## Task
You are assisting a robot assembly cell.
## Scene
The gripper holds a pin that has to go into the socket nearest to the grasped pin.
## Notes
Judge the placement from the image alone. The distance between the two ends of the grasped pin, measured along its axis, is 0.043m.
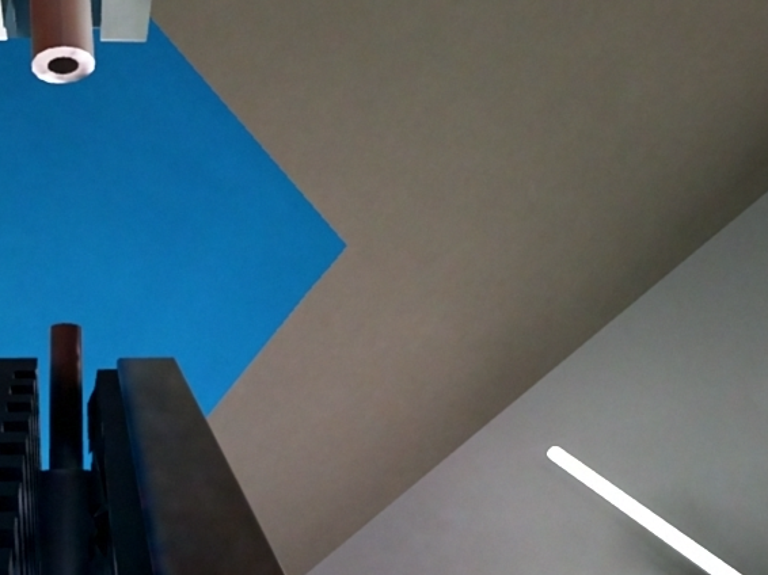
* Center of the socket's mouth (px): (63, 64)
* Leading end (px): (65, 325)
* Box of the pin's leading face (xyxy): [49, 319, 81, 329]
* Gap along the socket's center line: 27.4 mm
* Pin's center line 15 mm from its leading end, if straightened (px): (66, 475)
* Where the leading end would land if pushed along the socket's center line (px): (63, 48)
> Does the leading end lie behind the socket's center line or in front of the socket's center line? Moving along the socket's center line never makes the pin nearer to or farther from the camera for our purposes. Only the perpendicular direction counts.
In front
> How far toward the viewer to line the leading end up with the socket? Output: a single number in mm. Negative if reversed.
-2.6
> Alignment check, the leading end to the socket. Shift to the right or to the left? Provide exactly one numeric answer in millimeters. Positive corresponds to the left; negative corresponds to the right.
0.0
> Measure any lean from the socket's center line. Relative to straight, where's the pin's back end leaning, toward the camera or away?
It's leaning toward the camera.
